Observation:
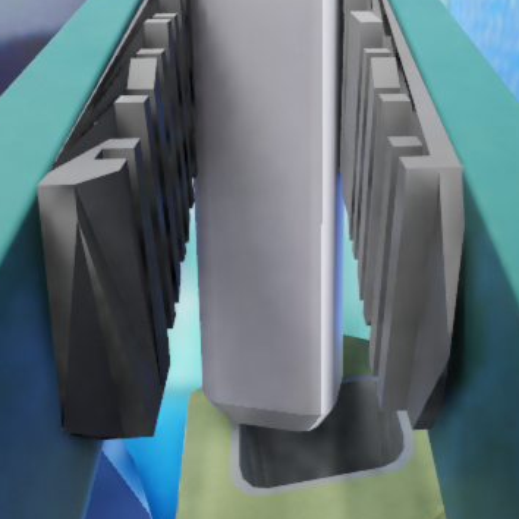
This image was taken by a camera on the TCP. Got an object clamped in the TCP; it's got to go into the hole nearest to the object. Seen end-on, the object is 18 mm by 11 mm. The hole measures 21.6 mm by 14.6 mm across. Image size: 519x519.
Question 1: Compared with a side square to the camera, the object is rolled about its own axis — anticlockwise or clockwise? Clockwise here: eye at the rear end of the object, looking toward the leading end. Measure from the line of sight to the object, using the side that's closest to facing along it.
clockwise
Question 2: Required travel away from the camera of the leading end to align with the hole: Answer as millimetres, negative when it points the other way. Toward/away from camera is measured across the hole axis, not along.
-3
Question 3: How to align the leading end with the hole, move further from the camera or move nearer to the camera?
nearer
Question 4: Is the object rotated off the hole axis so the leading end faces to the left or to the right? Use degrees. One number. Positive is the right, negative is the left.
-6
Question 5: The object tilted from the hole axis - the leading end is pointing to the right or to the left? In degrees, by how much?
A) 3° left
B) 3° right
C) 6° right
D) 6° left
D
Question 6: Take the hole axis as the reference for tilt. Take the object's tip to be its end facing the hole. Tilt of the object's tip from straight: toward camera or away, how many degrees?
Toward, 4°
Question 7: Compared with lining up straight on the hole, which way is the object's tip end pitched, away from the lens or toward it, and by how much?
Toward the lens, 4°
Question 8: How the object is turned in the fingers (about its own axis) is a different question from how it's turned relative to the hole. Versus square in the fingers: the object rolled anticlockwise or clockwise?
clockwise
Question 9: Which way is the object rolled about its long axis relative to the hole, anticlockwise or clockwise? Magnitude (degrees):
17° clockwise
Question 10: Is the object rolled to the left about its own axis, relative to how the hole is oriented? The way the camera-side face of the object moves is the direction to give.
yes
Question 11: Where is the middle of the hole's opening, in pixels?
(319, 429)
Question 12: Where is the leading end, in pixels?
(274, 405)
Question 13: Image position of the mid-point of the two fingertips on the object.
(270, 48)
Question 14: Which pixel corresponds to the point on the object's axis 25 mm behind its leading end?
(271, 237)
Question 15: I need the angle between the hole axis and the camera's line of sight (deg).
43
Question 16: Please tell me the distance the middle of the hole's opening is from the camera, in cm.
9.8 cm
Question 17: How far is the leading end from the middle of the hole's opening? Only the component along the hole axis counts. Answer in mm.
3 mm
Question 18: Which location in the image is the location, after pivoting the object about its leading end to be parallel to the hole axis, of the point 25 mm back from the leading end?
(250, 247)
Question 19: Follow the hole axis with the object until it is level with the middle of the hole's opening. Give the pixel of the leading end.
(276, 420)
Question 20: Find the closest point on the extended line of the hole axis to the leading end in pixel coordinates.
(317, 414)
